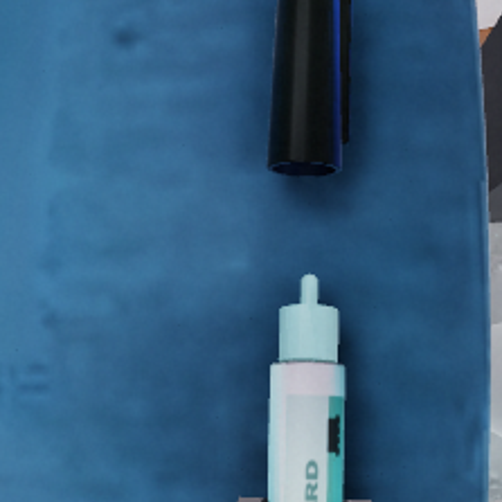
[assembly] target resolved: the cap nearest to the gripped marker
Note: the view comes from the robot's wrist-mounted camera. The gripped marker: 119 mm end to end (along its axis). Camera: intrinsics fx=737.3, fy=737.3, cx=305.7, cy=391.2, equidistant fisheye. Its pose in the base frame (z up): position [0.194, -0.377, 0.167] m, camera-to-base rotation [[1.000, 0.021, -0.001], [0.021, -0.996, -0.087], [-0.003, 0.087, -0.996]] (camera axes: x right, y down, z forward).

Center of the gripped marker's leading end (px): [309, 274]
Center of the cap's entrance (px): [304, 169]
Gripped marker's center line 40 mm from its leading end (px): [306, 459]
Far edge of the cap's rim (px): [304, 175]
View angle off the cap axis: 78°
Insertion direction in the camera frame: [0.02, -1.00, -0.09]
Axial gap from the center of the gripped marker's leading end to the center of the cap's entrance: 23 mm
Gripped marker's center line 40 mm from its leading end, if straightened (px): [306, 456]
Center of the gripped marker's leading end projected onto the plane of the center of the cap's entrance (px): [312, 171]

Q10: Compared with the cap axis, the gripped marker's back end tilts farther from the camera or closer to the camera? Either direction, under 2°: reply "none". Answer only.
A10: Closer

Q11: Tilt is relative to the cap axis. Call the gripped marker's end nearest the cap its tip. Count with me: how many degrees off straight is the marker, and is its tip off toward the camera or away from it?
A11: 9 degrees, away from the camera.

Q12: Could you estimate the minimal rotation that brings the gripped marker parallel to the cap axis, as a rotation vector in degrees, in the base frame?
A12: [9, 0, 0]

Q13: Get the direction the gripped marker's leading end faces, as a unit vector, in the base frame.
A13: [0.00, 0.99, -0.15]

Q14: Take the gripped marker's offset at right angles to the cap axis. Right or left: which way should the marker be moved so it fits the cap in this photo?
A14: left

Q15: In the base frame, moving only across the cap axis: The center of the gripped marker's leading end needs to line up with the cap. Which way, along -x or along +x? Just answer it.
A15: -x

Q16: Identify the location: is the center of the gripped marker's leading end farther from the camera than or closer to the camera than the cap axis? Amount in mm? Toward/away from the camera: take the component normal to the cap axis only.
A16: Hard to tell from this view: somewhere between 2 mm closer and 8 mm farther. A closer look or another angle would help.

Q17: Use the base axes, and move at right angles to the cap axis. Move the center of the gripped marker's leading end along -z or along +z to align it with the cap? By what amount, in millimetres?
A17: Unclear from this view: somewhere between 1 mm -z and 9 mm +z. I'd look again from closer, or from another side.
